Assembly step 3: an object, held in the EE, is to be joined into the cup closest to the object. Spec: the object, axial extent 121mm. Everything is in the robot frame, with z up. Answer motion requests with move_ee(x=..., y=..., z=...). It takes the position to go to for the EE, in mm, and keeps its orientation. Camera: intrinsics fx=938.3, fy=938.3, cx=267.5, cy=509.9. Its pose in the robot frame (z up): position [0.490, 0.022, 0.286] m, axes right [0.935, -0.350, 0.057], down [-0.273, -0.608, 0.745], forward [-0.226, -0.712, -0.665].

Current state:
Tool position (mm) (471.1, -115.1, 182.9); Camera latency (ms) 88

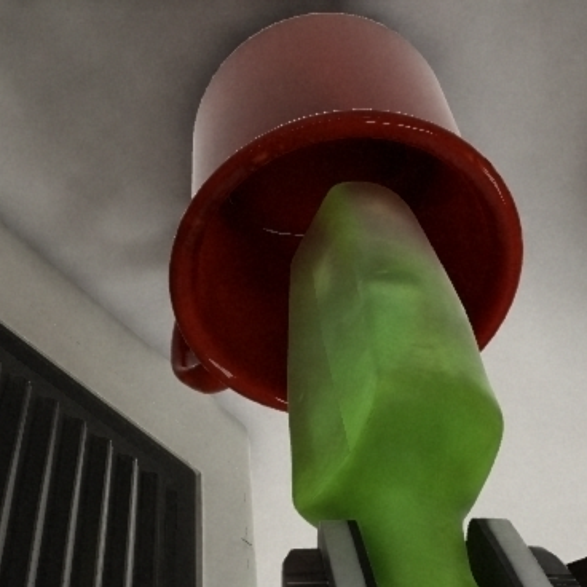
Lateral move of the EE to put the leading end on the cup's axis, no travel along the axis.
move_ee(x=465.8, y=-129.9, z=182.9)
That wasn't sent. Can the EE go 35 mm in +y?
move_ee(x=471.1, y=-80.1, z=182.9)
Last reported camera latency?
88 ms
